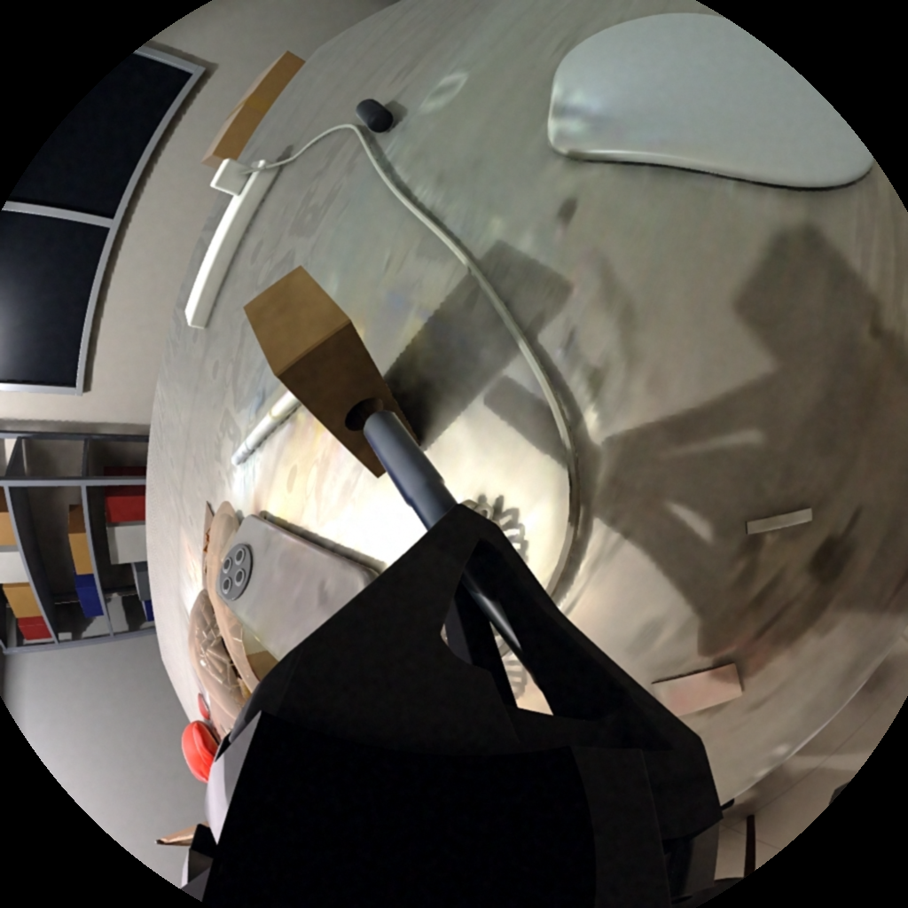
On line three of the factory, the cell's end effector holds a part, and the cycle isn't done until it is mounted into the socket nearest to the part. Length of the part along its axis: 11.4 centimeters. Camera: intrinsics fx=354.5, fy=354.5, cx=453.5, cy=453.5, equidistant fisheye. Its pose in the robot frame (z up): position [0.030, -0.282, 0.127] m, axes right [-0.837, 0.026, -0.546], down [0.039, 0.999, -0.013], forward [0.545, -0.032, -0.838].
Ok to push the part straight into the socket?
Not yet. Swing the part's rear end 2.7° right and 6.4° to the far side, pivoting on its leading end. Move the part 2.4 mm left and 3.5 mm to the near side. Then push it straight in.

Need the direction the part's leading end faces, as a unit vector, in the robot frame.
[0.70, -0.70, -0.12]

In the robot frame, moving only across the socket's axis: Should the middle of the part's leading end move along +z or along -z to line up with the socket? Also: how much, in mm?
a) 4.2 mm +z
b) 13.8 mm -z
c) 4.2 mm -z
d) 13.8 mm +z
a

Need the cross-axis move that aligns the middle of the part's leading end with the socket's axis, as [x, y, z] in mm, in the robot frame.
[0.2, 0.2, 4.2]
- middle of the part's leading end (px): [377, 421]
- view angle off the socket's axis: 52.4°
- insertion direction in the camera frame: [-0.60, -0.69, 0.40]
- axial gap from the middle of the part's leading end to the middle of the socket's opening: 3.2 mm
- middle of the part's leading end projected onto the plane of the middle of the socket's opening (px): [373, 415]
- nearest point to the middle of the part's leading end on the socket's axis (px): [368, 420]
